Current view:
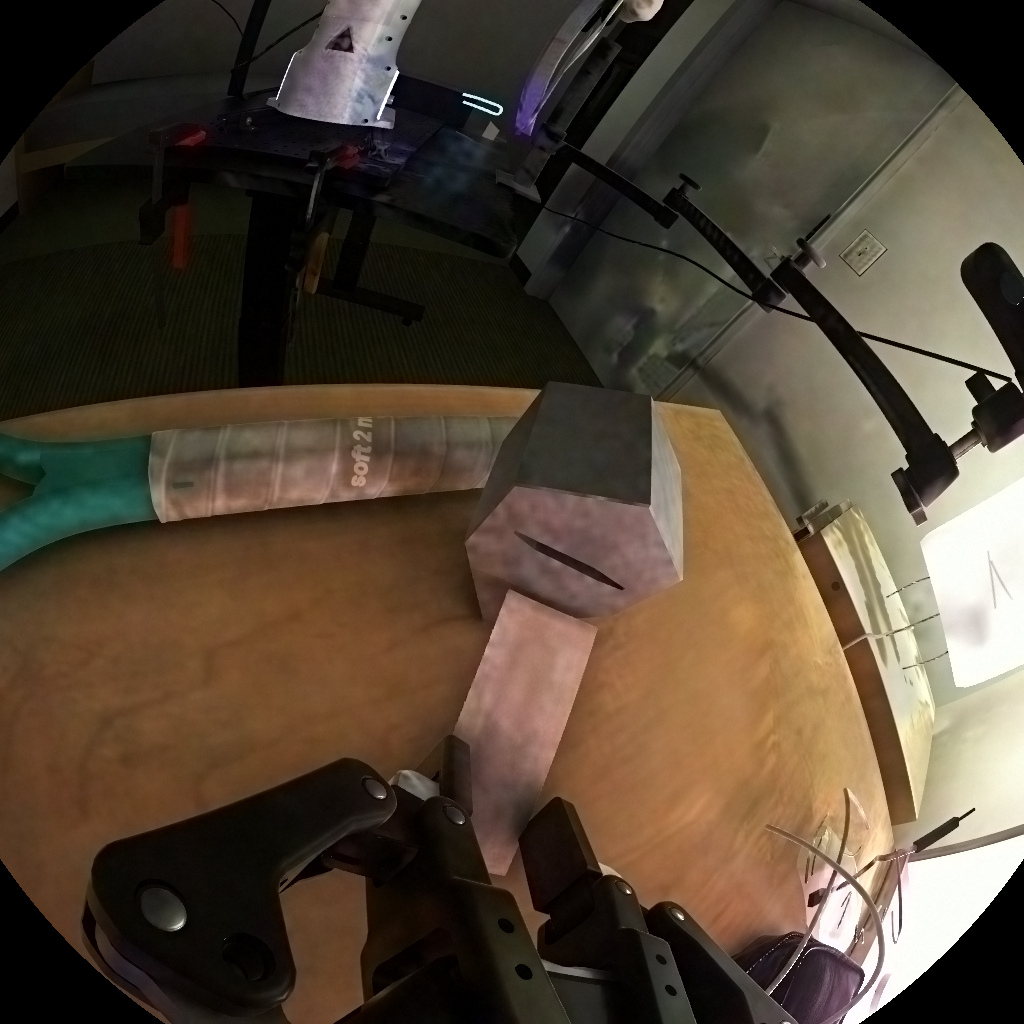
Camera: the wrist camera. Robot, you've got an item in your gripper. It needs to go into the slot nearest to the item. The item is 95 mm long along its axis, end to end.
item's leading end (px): [554, 609]
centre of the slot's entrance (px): [572, 562]
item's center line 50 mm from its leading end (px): [503, 748]
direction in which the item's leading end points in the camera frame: [0.34, -0.85, 0.40]
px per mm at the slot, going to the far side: 1.9
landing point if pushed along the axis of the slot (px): [556, 602]
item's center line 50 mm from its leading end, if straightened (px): [520, 753]
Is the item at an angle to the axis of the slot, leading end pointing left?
no
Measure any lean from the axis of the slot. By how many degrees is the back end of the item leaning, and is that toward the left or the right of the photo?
7°, toward the left.
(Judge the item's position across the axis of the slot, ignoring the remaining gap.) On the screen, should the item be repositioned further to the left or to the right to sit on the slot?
It should be repositioned further to the right.
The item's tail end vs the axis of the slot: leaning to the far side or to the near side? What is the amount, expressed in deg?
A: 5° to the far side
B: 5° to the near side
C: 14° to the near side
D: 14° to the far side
D
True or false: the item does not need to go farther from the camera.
True
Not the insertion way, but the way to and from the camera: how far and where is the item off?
26.1 mm too far from the camera
